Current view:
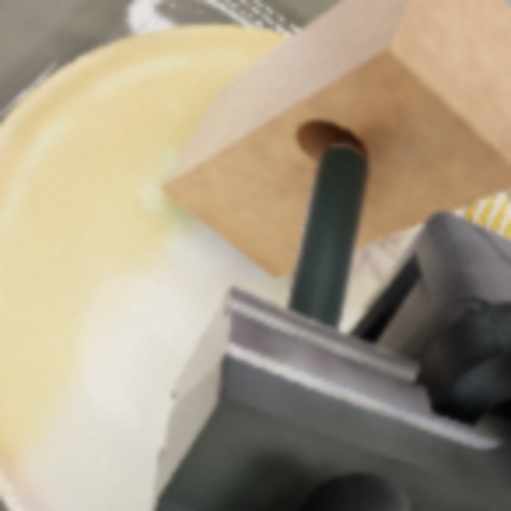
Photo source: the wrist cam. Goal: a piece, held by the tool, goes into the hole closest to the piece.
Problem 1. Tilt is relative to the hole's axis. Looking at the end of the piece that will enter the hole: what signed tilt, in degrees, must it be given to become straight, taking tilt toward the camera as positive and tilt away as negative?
4°
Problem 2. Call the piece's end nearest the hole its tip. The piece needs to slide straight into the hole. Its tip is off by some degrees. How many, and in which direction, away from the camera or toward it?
4 degrees, away from the camera.
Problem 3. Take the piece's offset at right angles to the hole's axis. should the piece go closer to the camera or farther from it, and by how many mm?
farther from the camera, 2 mm
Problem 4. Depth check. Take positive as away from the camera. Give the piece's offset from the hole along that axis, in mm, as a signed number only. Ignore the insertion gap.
-2
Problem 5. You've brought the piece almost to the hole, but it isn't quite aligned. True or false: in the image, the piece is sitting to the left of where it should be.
False
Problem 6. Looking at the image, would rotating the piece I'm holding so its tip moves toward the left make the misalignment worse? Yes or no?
Yes
